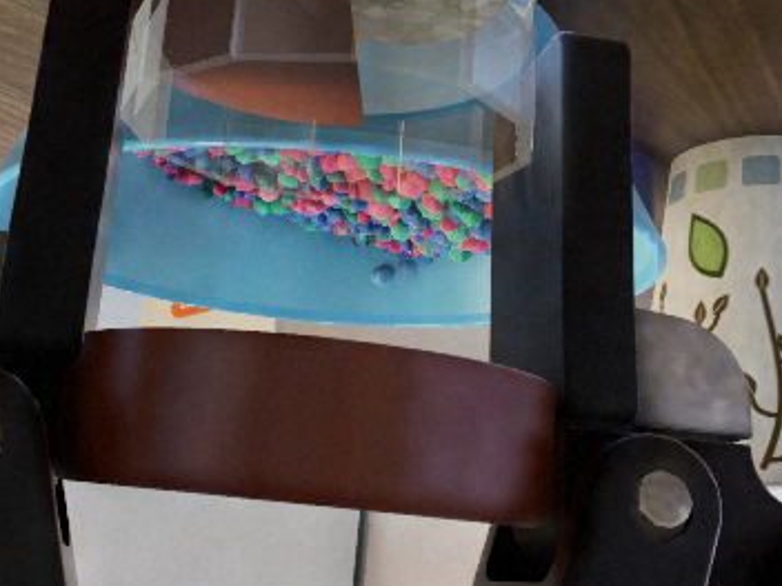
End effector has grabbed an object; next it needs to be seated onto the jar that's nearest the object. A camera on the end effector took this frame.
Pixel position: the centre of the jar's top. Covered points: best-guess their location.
(328,139)
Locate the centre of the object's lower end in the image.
(309,368)
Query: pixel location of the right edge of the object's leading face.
(550,392)
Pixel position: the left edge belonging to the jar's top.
(123,121)
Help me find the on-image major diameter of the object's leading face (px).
492 px
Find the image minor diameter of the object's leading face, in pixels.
57 px
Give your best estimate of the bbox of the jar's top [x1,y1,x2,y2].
[123, 53, 533, 201]
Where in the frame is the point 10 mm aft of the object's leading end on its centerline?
(298,478)
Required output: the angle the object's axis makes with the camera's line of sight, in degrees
83°
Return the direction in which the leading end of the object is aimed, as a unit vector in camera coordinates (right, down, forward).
[0.09, -0.97, 0.21]
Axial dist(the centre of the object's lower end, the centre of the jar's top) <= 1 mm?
no
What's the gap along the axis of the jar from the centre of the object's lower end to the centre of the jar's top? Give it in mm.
21.3 mm
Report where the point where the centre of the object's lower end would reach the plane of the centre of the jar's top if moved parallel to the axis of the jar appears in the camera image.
(328,151)
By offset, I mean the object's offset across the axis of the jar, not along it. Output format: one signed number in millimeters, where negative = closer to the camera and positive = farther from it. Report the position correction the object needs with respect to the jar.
-3.4
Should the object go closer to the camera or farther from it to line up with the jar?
Closer
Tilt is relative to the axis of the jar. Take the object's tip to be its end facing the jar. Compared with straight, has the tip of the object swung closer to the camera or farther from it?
closer
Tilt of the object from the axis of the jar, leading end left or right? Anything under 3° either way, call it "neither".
neither
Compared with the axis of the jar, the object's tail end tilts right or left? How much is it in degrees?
left, 1°
